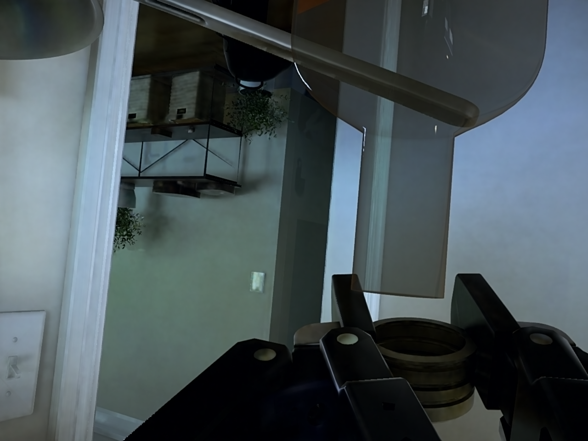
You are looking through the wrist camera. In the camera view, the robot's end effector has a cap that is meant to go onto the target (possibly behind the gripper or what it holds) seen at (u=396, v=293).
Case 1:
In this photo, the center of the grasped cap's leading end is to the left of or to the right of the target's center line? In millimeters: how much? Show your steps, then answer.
Leading end at (417, 336), target at (396, 293)
Gap along the axis ≈ 10.9 mm
Pushed straight on, it lands at (420, 295)
Its miss has a component of 23.4 px right
Scale that way ≈ 3.79 px/mm
Offset = 23.4 / 3.79 = 6.2 mm
Answer: right, 6.2 mm
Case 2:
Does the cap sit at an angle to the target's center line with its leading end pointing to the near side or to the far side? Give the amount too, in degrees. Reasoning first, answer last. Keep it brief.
Leading end at (417, 336)
10 mm back along its center line: (415, 371)
If it were straight, that would be at (414, 374)
The difference has a component of 1.7 px to the far side
At about 0.67 px/mm, that's 1.7 / 0.67 = 2.5 mm
Its back end leans asin(2.5 / 10) = 14° that way, so its leading end points to the near side
Answer: near side, 14°
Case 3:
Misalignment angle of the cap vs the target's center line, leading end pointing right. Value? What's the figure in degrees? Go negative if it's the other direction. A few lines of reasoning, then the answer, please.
Leading end at (417, 336)
10 mm back along its center line: (415, 371)
If it were straight, that would be at (414, 374)
The difference has a component of 1.0 px right
At about 3.83 px/mm, that's 1.0 / 3.83 = 0.3 mm
Its back end leans asin(0.3 / 10) = 2° that way, so its leading end points left
Answer: -2
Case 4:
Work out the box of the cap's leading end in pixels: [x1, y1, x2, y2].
[359, 316, 477, 361]
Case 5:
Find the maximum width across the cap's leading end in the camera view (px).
119 px
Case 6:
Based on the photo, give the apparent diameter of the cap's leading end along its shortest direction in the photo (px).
44 px
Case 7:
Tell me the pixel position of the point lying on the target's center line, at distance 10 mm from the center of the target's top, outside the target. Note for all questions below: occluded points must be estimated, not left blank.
(394, 330)
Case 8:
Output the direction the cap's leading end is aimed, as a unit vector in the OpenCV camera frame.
[0.00, -0.98, -0.19]
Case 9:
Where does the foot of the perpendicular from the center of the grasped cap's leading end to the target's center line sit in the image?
(393, 334)
